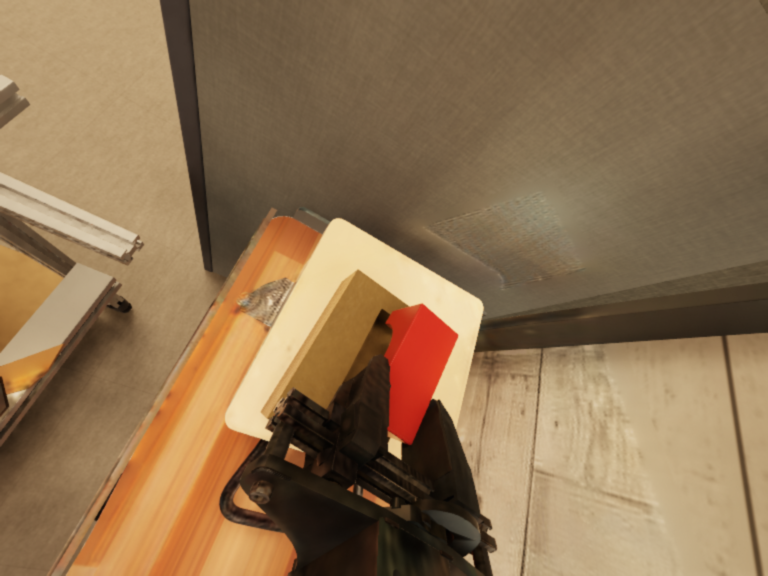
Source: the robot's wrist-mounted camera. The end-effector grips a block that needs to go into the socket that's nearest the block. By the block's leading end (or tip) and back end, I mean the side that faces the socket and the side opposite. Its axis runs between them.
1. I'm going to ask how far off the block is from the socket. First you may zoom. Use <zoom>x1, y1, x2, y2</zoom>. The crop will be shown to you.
<zoom>270, 240, 510, 480</zoom>
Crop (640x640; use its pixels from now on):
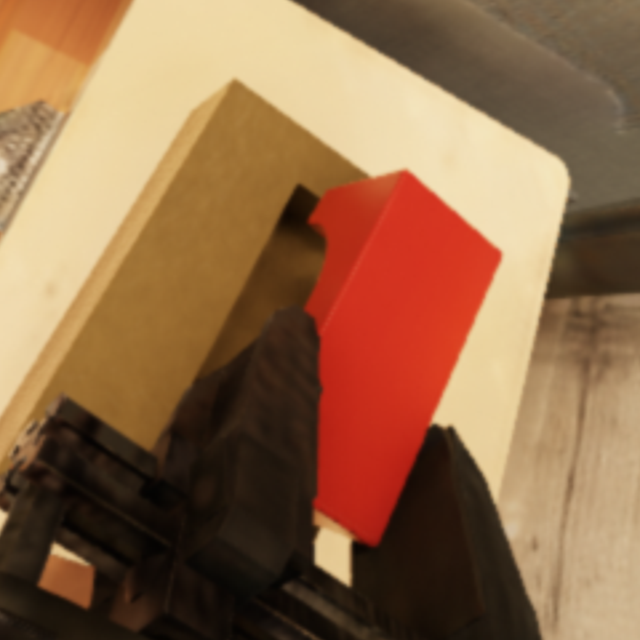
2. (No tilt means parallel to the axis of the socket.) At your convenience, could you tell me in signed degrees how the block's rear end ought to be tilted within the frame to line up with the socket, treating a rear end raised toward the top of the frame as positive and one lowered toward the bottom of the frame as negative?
+2°
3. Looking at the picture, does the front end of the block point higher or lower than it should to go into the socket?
higher
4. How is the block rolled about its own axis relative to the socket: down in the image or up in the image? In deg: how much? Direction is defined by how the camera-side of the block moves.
up, 3°
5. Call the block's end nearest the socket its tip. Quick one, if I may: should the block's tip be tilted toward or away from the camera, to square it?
Away
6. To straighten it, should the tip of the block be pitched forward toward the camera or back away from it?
The tip should be pitched back away from the camera.
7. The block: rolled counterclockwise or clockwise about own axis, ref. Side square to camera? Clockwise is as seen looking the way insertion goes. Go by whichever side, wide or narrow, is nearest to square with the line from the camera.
clockwise
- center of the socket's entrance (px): [293, 343]
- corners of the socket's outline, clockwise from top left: [297, 182], [403, 256], [287, 524], [156, 450]
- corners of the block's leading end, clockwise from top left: [325, 188], [414, 262], [290, 515], [179, 442]
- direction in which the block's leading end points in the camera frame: [-0.50, 0.20, 0.85]
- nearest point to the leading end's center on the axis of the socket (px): [310, 342]
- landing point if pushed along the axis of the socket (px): [291, 343]
